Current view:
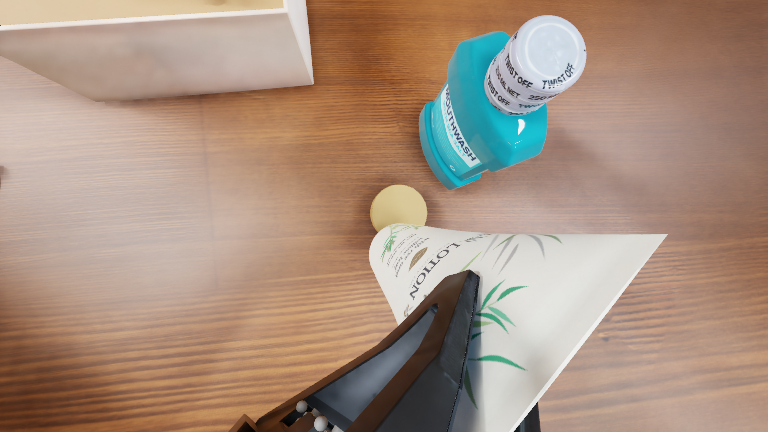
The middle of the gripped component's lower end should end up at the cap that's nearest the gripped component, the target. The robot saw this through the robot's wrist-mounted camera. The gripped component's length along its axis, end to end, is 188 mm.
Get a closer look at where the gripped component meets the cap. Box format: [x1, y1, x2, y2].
[300, 100, 570, 370]
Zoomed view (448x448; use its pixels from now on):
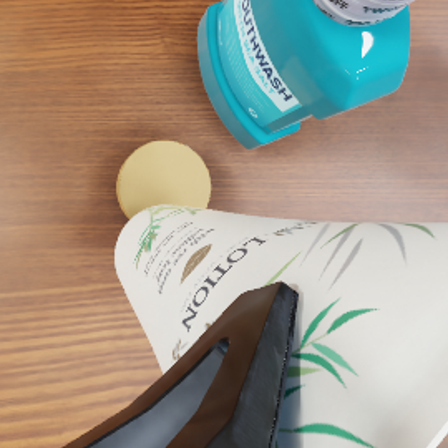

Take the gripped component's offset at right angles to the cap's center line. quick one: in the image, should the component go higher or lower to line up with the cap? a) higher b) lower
a

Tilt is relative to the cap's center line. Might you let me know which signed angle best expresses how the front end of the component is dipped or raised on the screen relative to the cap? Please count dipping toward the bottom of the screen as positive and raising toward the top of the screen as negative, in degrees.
-4°

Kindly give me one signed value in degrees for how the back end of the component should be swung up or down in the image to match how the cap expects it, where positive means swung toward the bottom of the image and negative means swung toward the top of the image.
-4°

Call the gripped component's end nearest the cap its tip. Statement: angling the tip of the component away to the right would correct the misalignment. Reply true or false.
true

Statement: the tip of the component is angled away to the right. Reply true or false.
false

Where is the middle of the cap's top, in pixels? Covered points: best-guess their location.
[165, 186]

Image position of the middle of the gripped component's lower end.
[165, 255]

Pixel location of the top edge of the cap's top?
[165, 139]

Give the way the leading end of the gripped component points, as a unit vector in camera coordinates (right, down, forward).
[-0.16, -0.02, 0.99]

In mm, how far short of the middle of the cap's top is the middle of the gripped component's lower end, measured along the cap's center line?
Unclear from nearly end-on: about 7 to 35 mm. A look from the side would settle it.

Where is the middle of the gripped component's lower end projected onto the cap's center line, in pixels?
[169, 184]

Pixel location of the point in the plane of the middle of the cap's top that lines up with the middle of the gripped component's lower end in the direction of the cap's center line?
[161, 253]
